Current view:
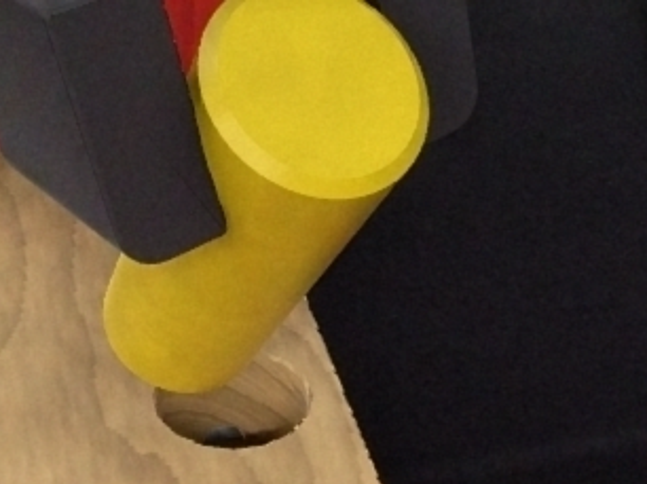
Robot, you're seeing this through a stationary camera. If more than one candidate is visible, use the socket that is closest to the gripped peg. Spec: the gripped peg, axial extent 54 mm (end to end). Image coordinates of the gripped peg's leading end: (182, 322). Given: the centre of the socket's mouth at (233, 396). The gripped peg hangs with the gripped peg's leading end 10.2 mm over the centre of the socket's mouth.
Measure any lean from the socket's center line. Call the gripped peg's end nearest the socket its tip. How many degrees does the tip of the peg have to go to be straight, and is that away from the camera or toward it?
35°, toward the camera
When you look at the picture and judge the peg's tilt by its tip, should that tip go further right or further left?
The tip should go further right.
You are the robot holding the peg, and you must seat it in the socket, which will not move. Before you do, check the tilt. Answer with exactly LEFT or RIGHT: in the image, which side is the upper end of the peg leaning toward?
RIGHT
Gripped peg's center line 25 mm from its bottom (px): (231, 236)
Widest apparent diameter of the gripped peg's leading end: 160 px
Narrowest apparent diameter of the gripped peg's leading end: 141 px
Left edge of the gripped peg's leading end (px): (101, 318)
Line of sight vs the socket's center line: 49°
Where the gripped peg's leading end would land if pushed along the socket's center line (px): (187, 396)
